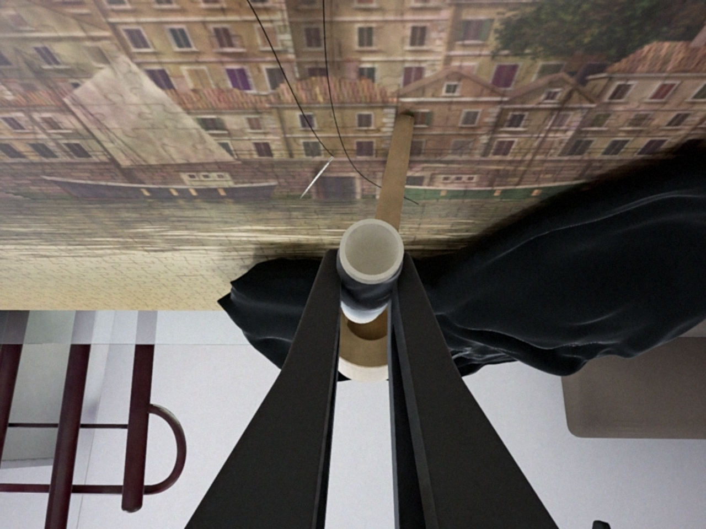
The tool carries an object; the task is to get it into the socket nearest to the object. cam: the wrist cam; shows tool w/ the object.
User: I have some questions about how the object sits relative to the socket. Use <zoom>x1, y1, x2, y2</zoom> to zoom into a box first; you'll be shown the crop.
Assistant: <zoom>260, 180, 440, 360</zoom>
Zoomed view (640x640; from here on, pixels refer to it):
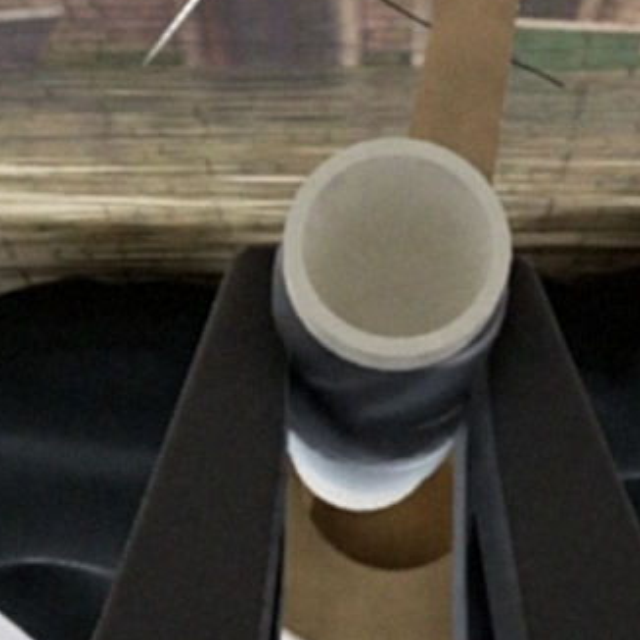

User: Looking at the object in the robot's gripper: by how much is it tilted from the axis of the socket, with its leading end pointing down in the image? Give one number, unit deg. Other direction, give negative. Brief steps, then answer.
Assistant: Leading end at (362, 436)
50 mm back along its center line: (395, 257)
If it were straight, that would be at (365, 185)
The difference has a component of 70.7 px down in the image
At about 17.71 px/mm, that's 70.7 / 17.71 = 4.0 mm
Its back end leans asin(4.0 / 50) = 5° that way, so its leading end points up in the image
=> -5

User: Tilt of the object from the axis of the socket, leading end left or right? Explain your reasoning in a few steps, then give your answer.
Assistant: Leading end at (362, 436)
50 mm back along its center line: (395, 257)
If it were straight, that would be at (365, 185)
The difference has a component of 29.4 px right
At about 19.07 px/mm, that's 29.4 / 19.07 = 1.5 mm
Its back end leans asin(1.5 / 50) = 2° that way, so its leading end points left
=> left

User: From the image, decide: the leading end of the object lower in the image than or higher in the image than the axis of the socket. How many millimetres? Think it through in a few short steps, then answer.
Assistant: Leading end at (362, 436), socket at (393, 478)
Gap along the axis ≈ 9.3 mm
Pushed straight in, it lands at (361, 465)
Its miss has a component of 12.5 px up in the image
Scale that way ≈ 11.56 px/mm
Offset = 12.5 / 11.56 = 1.1 mm
=> 1.1 mm higher

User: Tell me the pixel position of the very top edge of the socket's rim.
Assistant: (392, 388)

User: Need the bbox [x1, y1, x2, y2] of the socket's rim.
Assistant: [301, 389, 487, 570]
